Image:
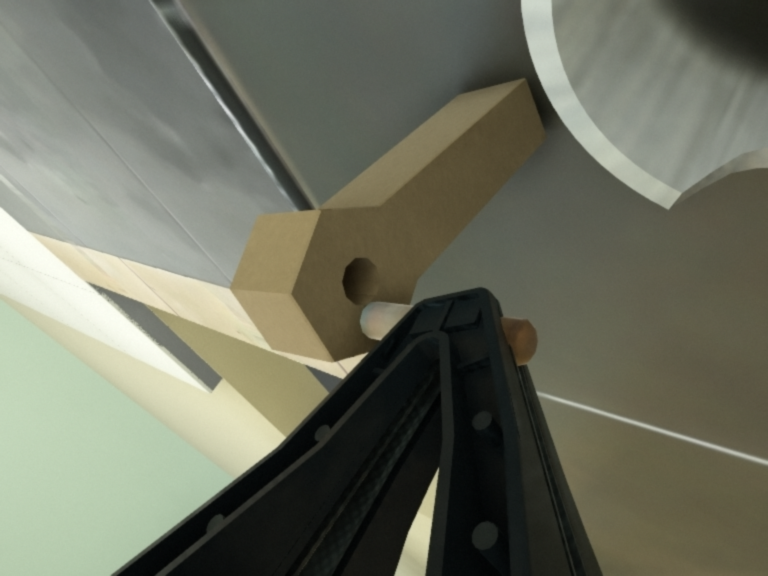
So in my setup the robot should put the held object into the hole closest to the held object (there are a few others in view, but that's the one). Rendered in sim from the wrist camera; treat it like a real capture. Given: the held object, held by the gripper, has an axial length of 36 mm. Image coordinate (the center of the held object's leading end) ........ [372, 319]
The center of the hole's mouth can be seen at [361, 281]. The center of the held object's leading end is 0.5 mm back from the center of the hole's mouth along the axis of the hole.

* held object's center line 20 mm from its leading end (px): [447, 330]
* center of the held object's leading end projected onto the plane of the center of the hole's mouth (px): [370, 319]
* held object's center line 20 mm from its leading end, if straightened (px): [448, 328]

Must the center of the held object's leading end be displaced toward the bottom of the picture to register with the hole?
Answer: no

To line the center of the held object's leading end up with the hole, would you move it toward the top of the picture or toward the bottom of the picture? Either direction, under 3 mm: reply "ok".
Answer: up

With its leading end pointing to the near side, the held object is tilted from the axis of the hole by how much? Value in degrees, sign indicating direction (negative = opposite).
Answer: 0

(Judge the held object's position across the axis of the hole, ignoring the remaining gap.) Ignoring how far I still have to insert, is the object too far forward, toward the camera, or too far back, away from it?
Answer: It's too far back.
